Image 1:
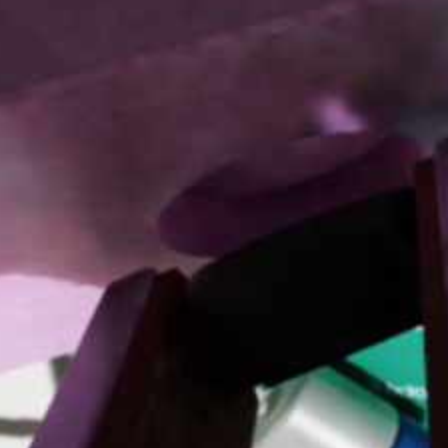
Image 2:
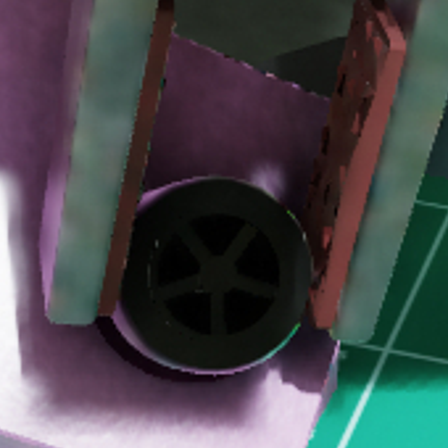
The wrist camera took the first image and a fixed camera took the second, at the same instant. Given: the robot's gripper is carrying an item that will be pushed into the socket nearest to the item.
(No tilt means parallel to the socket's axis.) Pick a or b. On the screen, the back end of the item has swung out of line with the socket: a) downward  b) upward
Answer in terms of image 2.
a
